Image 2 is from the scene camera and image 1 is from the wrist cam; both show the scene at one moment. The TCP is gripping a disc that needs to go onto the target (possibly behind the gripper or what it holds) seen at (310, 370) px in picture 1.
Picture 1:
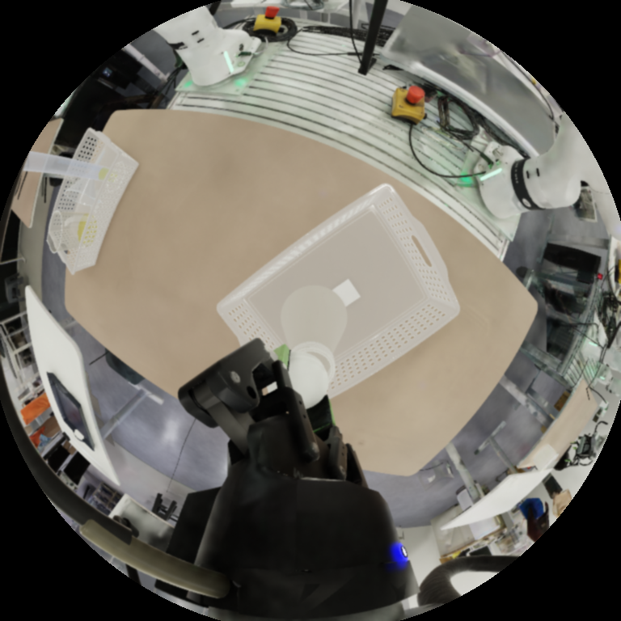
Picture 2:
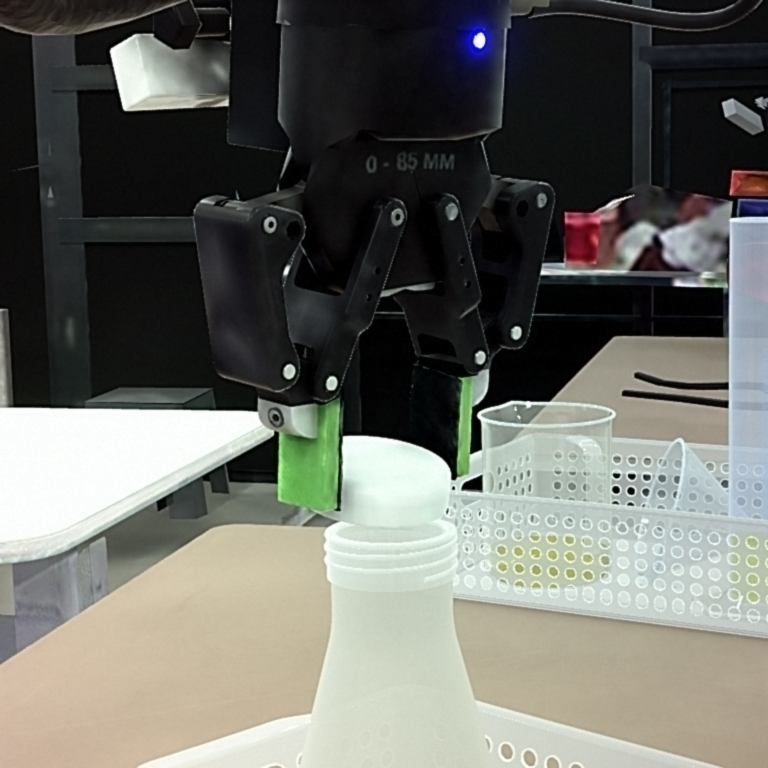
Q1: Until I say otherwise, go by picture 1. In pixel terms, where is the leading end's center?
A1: (296, 378)
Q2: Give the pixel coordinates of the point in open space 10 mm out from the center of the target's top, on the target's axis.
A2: (309, 375)
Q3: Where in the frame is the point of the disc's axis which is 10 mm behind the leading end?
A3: (297, 383)
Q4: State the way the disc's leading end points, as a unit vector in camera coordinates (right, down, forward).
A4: [-0.14, -0.17, 0.98]
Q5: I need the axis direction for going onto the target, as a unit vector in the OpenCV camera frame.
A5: [0.04, -0.27, 0.96]
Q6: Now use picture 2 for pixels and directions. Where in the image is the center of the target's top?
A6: (390, 529)
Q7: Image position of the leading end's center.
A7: (371, 499)
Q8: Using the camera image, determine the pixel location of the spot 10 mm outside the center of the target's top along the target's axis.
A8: (390, 500)
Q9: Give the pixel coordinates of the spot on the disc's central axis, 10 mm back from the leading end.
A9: (374, 472)
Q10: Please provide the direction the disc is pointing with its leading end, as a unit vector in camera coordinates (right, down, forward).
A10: [-0.11, 0.95, 0.30]
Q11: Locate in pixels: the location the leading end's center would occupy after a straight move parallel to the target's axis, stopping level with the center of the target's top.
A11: (372, 522)
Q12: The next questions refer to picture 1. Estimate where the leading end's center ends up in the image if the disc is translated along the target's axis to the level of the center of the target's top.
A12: (297, 373)
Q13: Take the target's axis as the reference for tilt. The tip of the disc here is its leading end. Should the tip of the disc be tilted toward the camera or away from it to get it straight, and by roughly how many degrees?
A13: Toward the camera, 7°
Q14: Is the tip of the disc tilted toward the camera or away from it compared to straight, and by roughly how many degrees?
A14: Away from the camera, 7°
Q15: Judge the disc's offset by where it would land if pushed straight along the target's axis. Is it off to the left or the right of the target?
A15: left
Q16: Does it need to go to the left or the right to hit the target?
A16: right
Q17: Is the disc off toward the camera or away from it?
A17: away
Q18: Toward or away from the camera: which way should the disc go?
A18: Toward the camera
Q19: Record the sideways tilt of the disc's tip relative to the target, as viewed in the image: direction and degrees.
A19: Left, 9°
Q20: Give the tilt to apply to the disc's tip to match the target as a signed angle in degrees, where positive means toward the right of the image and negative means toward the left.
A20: +9°
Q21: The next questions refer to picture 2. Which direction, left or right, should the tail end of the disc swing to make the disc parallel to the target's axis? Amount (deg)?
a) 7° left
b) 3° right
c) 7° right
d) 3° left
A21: a
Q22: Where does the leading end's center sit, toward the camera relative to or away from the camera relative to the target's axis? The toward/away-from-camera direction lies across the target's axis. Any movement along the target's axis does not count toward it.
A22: away
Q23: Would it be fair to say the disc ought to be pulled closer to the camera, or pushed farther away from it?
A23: pulled
